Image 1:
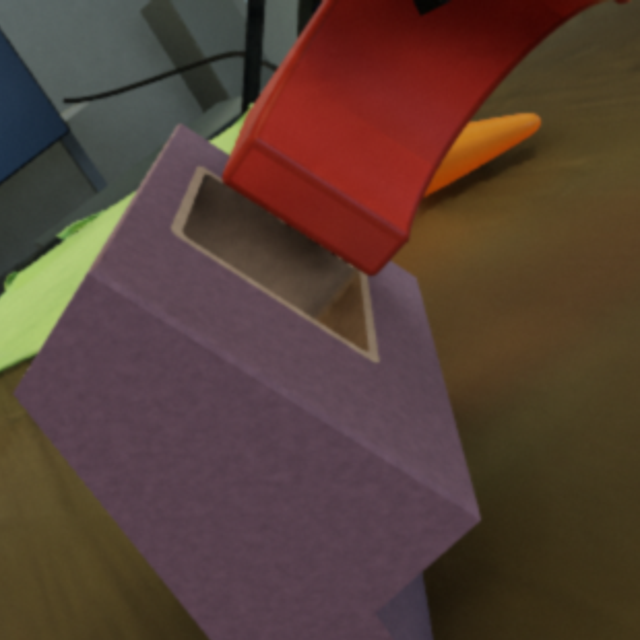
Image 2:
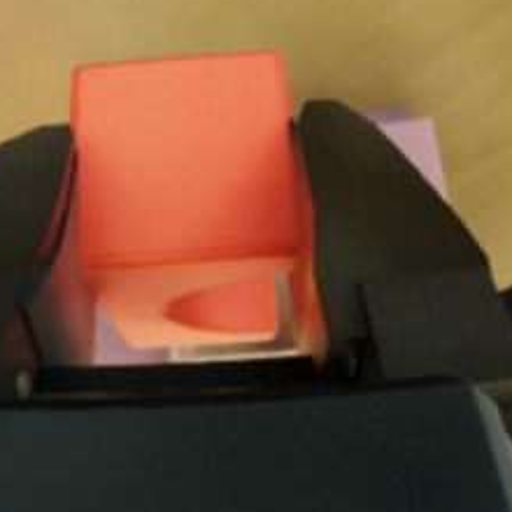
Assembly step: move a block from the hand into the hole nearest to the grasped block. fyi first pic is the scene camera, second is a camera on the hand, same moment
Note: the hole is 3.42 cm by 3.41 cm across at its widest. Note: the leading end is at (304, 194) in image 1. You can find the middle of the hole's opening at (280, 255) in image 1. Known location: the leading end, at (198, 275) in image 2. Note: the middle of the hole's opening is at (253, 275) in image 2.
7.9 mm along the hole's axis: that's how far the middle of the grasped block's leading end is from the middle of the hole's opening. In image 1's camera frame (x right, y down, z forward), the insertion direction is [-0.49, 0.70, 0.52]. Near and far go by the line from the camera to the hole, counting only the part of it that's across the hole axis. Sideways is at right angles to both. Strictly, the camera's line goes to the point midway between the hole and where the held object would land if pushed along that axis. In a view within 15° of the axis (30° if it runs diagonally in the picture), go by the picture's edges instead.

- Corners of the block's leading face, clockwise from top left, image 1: (244, 117), (377, 203), (372, 283), (216, 183)
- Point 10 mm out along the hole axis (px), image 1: (317, 206)
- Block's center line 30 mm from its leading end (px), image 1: (423, 41)
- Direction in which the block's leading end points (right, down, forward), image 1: [-0.45, 0.62, 0.64]
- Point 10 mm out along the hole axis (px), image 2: (246, 262)
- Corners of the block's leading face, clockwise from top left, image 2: (125, 213), (263, 203), (275, 341), (128, 350)
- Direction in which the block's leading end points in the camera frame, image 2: [0.10, 0.36, 0.93]
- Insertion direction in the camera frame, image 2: [0.25, 0.35, 0.90]
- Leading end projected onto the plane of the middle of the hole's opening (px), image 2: (205, 284)
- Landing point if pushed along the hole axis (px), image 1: (277, 231)
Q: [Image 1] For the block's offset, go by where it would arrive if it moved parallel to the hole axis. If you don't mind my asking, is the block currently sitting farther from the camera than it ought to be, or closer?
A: farther
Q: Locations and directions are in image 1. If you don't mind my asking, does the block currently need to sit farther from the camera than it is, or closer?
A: closer
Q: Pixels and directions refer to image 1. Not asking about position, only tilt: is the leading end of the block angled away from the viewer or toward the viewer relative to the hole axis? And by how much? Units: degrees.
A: Away, 9°
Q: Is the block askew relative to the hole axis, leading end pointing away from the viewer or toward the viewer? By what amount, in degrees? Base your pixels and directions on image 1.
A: Away, 9°
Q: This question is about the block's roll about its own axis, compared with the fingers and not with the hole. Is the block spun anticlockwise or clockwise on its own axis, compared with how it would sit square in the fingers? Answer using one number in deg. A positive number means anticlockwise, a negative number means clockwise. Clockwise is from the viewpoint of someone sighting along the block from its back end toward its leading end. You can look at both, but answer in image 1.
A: 0
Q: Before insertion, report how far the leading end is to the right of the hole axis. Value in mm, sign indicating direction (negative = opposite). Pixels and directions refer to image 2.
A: -11
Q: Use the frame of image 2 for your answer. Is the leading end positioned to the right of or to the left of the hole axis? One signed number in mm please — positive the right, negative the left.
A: -11
